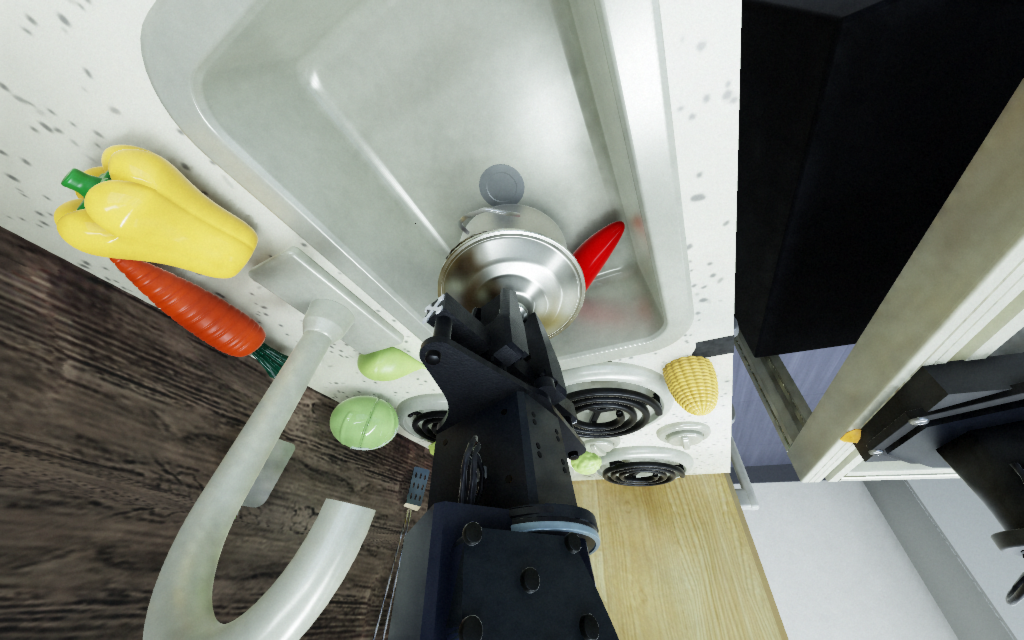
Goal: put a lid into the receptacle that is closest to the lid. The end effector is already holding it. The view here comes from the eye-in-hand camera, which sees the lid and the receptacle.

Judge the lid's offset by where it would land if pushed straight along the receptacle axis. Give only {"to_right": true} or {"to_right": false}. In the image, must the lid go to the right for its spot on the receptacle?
{"to_right": false}

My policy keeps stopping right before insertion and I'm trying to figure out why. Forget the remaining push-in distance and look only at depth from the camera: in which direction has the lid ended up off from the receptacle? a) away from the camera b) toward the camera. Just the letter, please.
a

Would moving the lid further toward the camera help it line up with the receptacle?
Yes

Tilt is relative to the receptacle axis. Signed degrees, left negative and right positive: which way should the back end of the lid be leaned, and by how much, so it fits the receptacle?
-3°

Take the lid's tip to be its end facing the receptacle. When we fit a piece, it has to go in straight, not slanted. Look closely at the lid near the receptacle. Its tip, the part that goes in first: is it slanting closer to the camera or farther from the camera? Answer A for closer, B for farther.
B

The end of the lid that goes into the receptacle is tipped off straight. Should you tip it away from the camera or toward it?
toward
